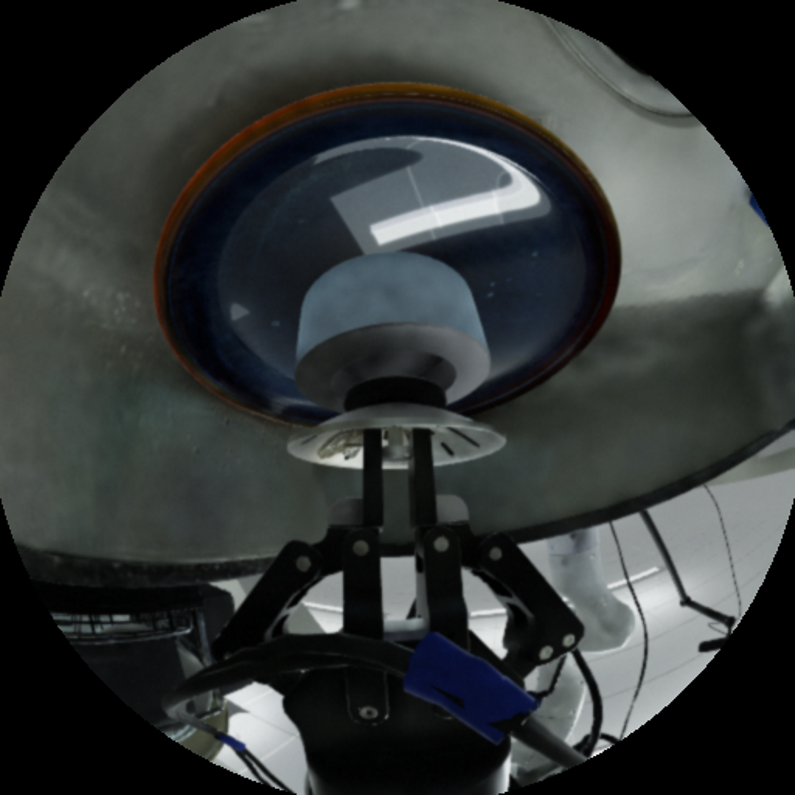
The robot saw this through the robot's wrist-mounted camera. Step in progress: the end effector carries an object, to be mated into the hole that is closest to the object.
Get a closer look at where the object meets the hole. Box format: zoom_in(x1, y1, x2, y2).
zoom_in(270, 270, 530, 530)
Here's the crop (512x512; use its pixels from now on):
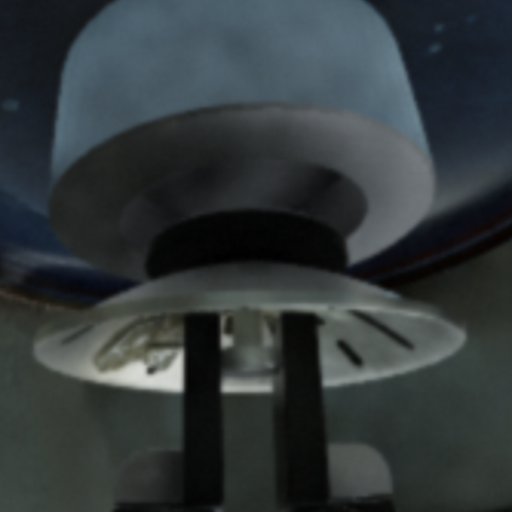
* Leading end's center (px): (245, 241)
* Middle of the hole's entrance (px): (244, 225)
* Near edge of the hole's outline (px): (238, 159)
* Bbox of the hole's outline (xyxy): [119, 158, 367, 271]
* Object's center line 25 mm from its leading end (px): (249, 359)
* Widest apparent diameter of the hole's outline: 249 px
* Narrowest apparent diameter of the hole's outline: 110 px
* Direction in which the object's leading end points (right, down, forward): [-0.03, -0.93, 0.37]
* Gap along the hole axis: 2 mm

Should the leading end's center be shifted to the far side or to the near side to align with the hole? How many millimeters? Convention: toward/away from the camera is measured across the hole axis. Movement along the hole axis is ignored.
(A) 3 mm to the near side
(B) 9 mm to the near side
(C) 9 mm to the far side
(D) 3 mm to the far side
A

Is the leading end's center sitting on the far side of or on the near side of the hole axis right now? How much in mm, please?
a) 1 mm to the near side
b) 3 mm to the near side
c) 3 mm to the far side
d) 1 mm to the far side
c

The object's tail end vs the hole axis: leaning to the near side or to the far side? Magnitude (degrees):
Far side, 1 deg

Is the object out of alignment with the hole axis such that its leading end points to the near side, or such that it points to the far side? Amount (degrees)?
Near side, 1 deg
